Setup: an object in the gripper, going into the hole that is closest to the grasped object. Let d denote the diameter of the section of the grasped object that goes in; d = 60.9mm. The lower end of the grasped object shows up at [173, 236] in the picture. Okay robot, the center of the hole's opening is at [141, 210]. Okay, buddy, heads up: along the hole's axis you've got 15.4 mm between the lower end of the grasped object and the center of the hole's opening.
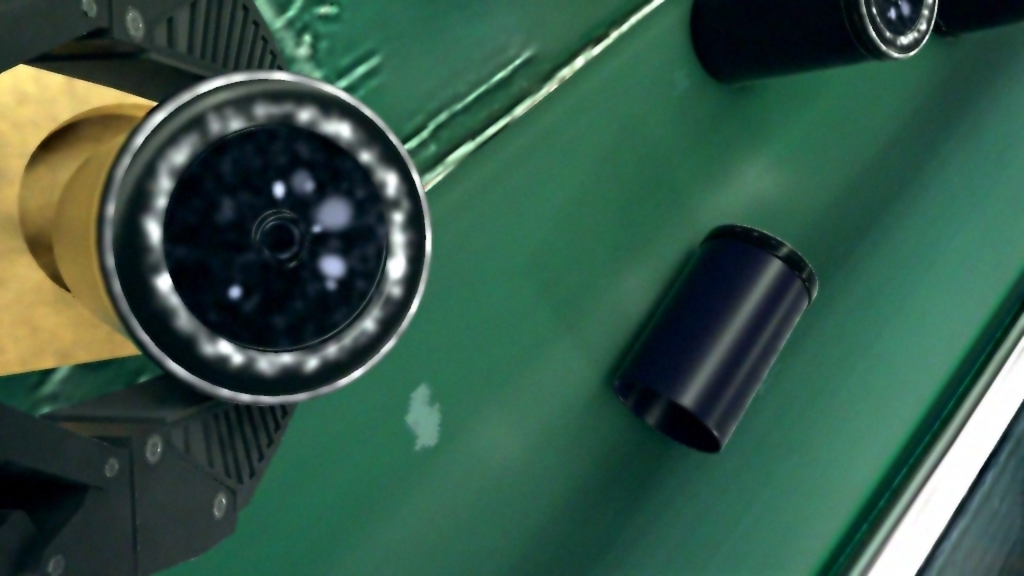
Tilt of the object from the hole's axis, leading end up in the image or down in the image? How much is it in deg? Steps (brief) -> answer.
Leading end at [173, 236]
50 mm back along its center line: [218, 238]
If it were straight, that would be at [216, 240]
The difference has a component of 2.5 px up in the image
At about 4.22 px/mm, that's 2.5 / 4.22 = 0.6 mm
Its back end leans asin(0.6 / 50) = 1° that way, so its leading end points down in the image
So: 1° down
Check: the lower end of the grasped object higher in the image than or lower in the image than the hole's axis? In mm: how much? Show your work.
Leading end at [173, 236], hole at [141, 210]
Gap along the axis ≈ 15.4 mm
Pushed straight in, it lands at [162, 236]
Its miss has a component of 26.1 px down in the image
Scale that way ≈ 3.31 px/mm
Offset = 26.1 / 3.31 = 7.9 mm
So: 7.9 mm lower
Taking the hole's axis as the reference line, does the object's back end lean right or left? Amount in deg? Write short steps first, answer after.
Leading end at [173, 236]
50 mm back along its center line: [218, 238]
If it were straight, that would be at [216, 240]
The difference has a component of 2.6 px right
At about 4.36 px/mm, that's 2.6 / 4.36 = 0.6 mm
Its back end leans asin(0.6 / 50) = 1° that way, so its leading end points left
So: 1° right
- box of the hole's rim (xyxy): [18, 103, 247, 314]
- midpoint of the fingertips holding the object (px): [265, 237]
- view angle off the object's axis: 11°
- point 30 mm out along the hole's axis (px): [160, 208]
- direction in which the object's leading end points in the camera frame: [-0.57, -0.06, 0.82]
